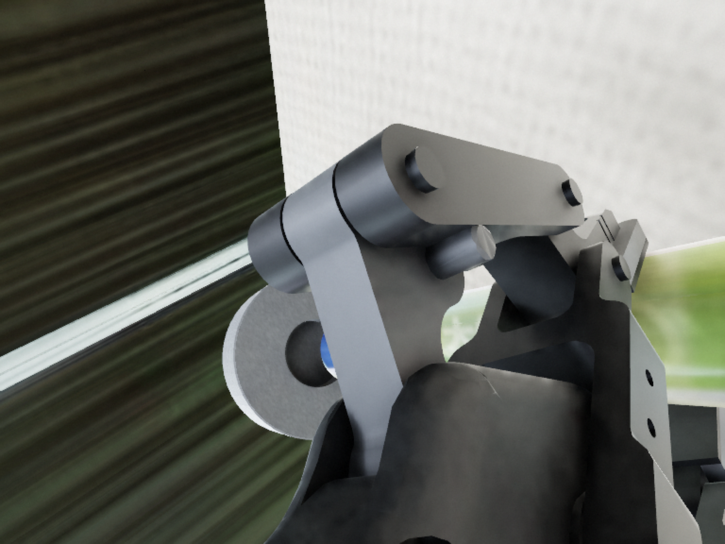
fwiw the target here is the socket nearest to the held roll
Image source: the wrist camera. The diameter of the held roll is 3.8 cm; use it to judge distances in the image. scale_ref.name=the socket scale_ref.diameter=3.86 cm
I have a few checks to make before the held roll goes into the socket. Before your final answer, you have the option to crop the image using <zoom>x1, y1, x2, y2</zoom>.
<zoom>200, 240, 480, 520</zoom>
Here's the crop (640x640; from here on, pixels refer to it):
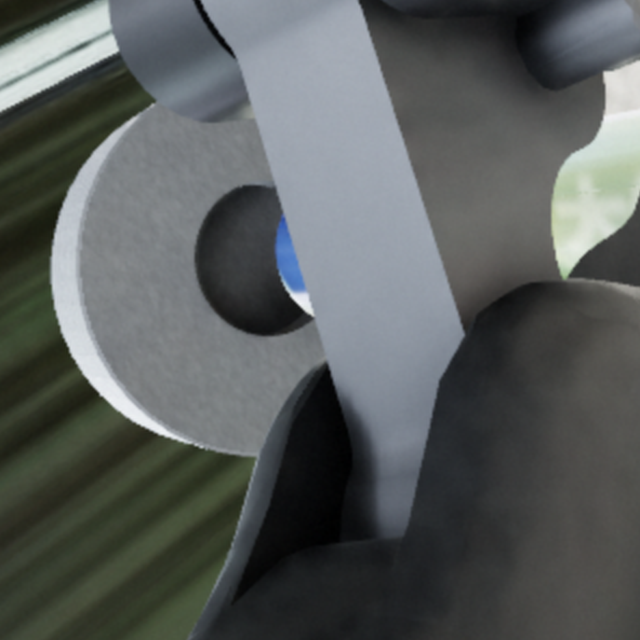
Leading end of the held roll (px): [343, 248]
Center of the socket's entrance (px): [269, 257]
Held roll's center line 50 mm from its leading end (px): [440, 241]
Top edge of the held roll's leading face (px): [333, 174]
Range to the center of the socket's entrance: 29.8 cm
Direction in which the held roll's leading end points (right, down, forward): [-0.44, 0.16, 0.88]
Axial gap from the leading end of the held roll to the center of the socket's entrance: 5 mm
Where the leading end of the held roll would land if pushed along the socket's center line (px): [335, 249]

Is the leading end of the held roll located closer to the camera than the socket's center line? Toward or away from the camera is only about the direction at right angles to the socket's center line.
No

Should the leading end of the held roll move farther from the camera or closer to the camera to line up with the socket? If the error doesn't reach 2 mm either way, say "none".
Closer

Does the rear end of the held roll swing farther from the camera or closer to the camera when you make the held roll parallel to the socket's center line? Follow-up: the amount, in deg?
Closer, 1 degree

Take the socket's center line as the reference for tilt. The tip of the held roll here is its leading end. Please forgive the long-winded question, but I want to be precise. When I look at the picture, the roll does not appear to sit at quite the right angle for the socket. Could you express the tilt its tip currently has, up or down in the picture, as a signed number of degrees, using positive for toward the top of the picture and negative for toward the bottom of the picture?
+2°

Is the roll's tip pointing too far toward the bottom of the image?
No
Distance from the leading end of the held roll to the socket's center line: 18 mm
